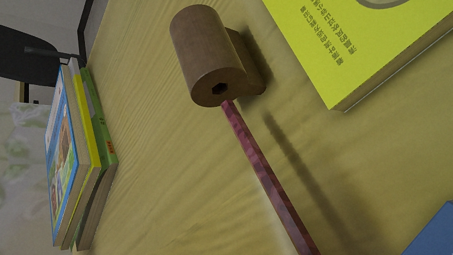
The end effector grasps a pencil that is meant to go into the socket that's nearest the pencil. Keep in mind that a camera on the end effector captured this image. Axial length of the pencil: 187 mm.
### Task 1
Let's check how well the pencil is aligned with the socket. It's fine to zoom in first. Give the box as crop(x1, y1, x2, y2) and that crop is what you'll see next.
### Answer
crop(150, 60, 260, 170)
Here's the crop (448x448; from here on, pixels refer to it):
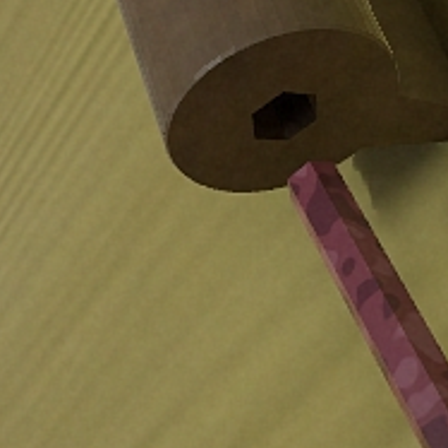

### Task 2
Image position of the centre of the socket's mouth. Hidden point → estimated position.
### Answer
[285, 116]

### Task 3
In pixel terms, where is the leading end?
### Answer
[312, 180]

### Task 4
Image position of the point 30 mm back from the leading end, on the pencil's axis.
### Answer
[413, 365]

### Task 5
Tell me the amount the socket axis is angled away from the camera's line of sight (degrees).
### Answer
53.5°

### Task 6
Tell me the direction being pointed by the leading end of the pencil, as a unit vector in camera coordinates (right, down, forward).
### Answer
[-0.37, -0.71, 0.59]

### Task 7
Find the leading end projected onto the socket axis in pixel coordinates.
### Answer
[306, 171]

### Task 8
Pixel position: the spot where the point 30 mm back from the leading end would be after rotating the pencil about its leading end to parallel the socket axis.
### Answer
[395, 390]

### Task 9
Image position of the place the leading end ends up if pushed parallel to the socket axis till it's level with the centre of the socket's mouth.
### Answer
[290, 126]

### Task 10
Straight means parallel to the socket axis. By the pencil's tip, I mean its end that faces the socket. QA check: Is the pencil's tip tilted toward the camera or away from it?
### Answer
The tip is tilted 7.2° away from the camera.

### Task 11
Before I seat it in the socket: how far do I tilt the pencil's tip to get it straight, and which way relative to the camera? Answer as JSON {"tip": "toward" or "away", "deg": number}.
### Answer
{"tip": "toward", "deg": 7.2}

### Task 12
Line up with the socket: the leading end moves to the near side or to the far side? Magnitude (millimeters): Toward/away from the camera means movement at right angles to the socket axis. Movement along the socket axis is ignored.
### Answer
near side, 2.4 mm

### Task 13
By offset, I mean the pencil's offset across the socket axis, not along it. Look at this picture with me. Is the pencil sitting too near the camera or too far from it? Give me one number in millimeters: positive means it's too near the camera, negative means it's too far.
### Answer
-2.4 mm

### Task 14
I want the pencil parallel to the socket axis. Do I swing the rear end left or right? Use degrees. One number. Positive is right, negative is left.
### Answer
-5.4

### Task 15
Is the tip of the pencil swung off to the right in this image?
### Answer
No.
